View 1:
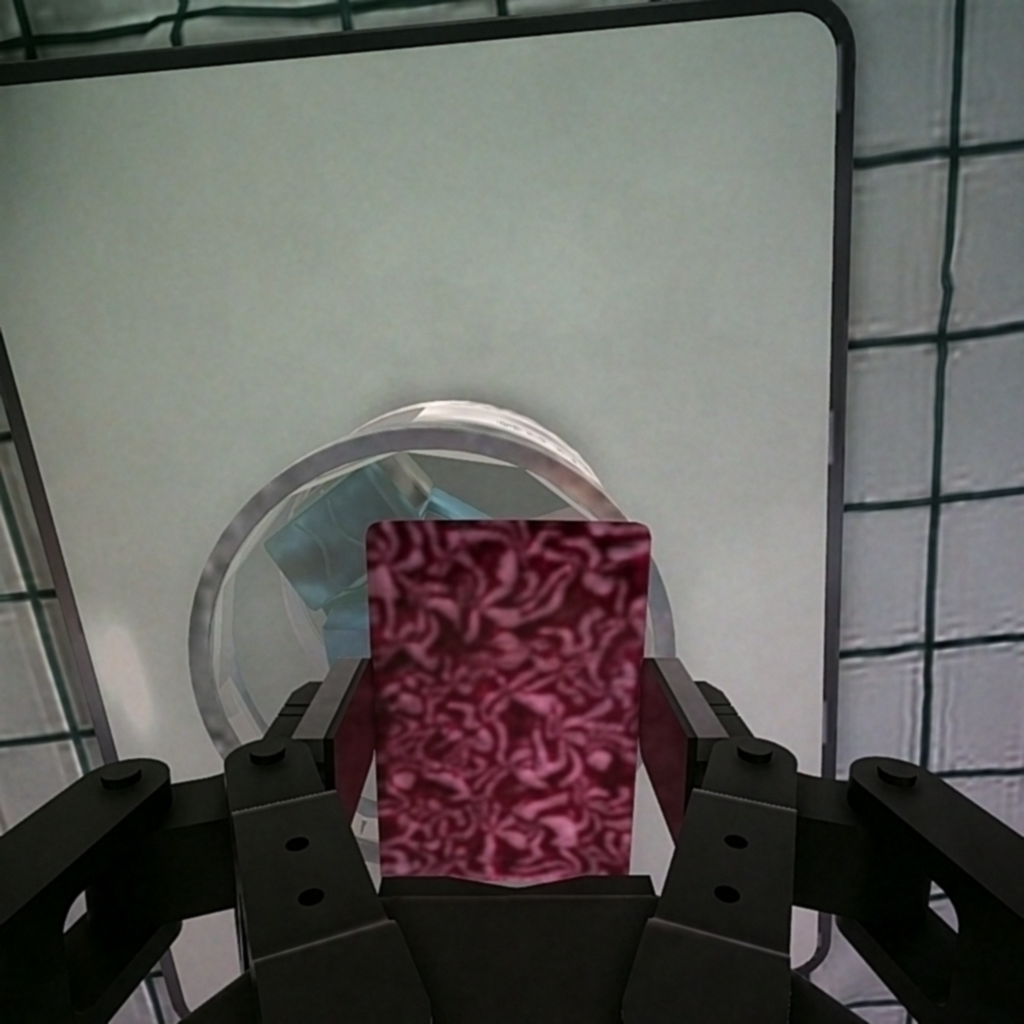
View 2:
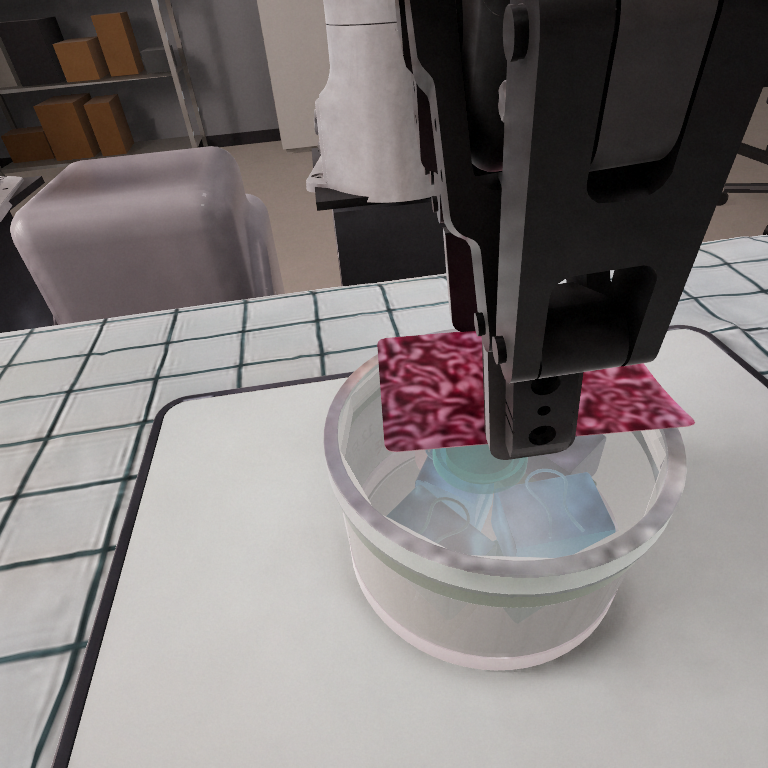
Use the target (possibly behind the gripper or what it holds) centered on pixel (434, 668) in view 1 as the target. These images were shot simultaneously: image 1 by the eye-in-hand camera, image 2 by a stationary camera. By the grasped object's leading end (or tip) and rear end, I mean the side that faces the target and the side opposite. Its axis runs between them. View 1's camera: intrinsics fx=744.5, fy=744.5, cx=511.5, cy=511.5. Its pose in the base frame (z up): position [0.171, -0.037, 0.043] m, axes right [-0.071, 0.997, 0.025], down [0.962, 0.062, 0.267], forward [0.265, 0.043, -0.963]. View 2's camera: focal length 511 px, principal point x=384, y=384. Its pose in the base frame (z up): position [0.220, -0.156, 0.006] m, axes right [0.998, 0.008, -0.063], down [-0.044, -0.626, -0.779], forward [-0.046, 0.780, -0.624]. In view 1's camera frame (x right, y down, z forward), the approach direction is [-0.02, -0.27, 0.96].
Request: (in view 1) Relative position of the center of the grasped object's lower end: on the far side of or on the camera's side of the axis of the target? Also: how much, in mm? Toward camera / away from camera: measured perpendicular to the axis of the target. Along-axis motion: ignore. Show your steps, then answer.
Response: View 1: leading end at x=504, y=713, target at x=434, y=668
View 2: leading end at x=516, y=384, target at x=494, y=420
Let g be the gap along the axis, d the offset away from view 1's camera, and s the offset to the right in view 1
s ≈ 15.3 mm
In view 1 it looks 7.2 mm out along the axis: 0.46 g + 0.88 d - 0.09 s = 7.2
In view 2 it looks 12.2 mm out along the axis: 0.74 g + 0.15 d + 0.66 s = 12.2
Solving: g = 1.0 mm, d = 9.2 mm
Answer: far side, 9.2 mm
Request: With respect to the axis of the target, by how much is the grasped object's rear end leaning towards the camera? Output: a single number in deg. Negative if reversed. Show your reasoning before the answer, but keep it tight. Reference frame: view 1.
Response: If it were straight, the grasped object would be seen about 31° from end-on
It's seen about 31° from end-on
Its rear end leans 31 - 31 = 0°
Answer: 0
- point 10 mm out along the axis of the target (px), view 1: x=430, y=691
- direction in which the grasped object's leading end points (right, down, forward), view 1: [-0.02, -0.28, 0.96]
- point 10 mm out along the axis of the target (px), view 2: x=496, y=394
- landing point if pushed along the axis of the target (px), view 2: x=515, y=386
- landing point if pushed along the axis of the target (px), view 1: x=504, y=710
